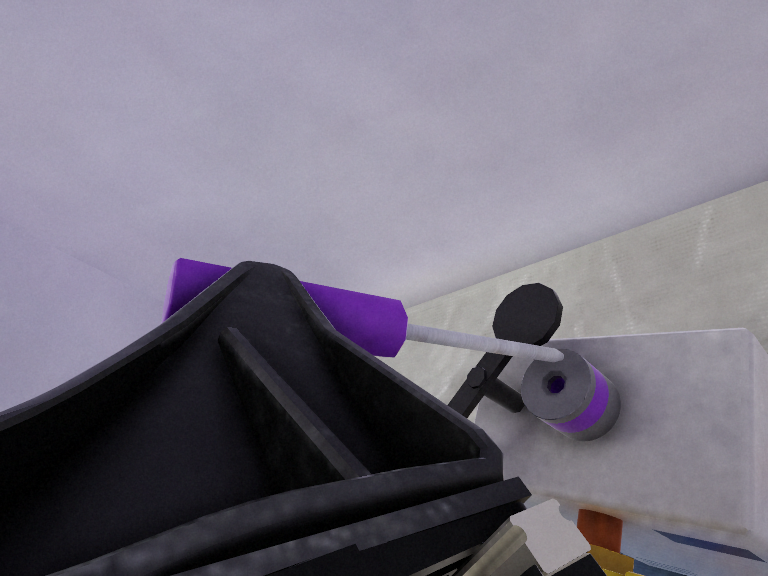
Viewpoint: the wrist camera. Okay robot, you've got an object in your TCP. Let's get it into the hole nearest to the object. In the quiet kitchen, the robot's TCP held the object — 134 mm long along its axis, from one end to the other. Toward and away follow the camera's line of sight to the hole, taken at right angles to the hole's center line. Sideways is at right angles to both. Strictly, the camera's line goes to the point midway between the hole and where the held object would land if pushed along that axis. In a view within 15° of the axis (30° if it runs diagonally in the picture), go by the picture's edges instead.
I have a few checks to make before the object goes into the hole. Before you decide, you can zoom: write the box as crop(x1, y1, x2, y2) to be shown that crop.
crop(490, 300, 610, 420)
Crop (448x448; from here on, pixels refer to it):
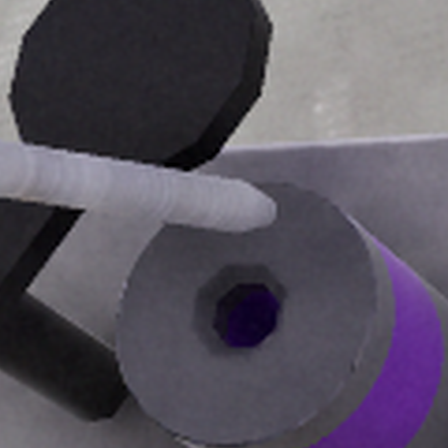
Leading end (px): [267, 211]
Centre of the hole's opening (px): [238, 309]
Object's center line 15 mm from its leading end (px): [152, 192]
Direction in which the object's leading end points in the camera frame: [0.88, 0.18, 0.45]
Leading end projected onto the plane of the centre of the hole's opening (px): [294, 233]
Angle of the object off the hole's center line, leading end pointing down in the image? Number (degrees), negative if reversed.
-21
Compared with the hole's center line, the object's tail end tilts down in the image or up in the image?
Down
